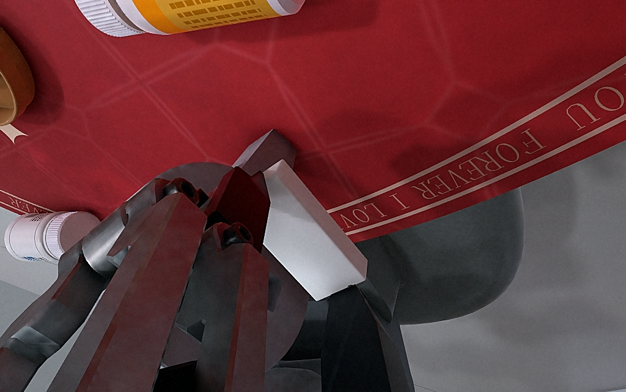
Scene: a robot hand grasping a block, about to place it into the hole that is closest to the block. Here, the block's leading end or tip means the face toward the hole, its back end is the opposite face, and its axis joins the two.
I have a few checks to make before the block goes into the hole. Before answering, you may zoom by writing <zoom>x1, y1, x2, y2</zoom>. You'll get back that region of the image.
<zoom>90, 152, 330, 392</zoom>
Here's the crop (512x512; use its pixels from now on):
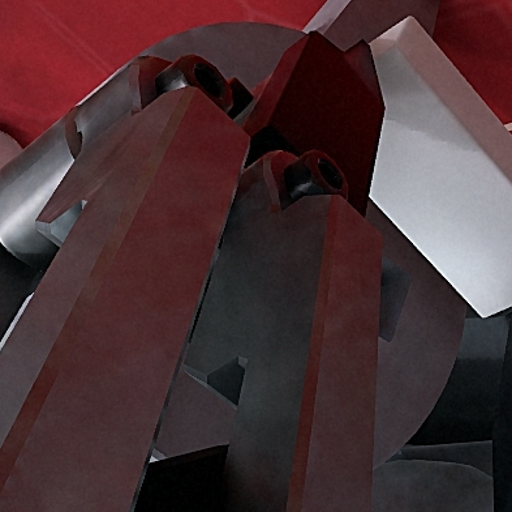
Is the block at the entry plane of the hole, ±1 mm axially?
no
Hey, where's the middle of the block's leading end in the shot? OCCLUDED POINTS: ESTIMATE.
(399, 202)
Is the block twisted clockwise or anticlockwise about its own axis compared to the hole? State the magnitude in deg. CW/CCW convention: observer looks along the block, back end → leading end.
clockwise, 11°
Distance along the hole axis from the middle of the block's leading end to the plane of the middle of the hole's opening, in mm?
25 mm
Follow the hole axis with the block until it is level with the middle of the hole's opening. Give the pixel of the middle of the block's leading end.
(317, 235)
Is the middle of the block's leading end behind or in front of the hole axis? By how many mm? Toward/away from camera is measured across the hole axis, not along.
behind, 4 mm
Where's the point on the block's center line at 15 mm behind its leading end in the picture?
(467, 166)
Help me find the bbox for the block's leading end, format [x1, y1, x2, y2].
[289, 79, 493, 320]
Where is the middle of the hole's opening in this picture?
(298, 238)
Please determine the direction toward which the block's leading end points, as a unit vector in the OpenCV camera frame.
[-0.77, 0.46, 0.44]
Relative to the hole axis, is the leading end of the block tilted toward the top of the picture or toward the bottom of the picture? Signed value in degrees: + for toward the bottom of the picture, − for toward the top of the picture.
+6
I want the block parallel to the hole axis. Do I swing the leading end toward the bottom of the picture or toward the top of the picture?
up
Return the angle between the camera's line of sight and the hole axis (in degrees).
35°
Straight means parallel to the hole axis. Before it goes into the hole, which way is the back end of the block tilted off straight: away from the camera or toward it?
The back end is tilted 13° away from the camera.
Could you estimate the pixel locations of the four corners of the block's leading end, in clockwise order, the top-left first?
(313, 79), (493, 277), (482, 320), (289, 114)
